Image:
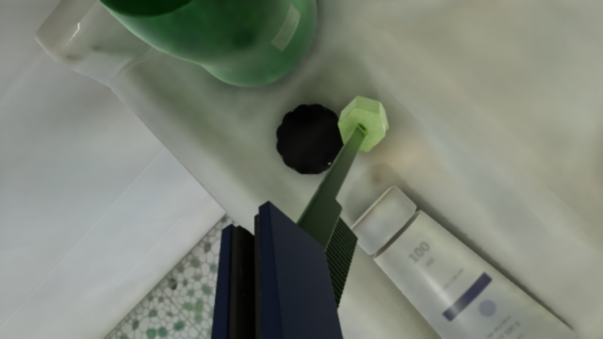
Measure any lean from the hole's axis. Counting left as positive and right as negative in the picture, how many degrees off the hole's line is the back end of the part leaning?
4°
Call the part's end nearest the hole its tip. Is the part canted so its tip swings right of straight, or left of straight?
Right
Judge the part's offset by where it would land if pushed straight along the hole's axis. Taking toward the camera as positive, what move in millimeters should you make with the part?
1.7 mm
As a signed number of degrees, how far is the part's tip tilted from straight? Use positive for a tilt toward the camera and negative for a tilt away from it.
-5°
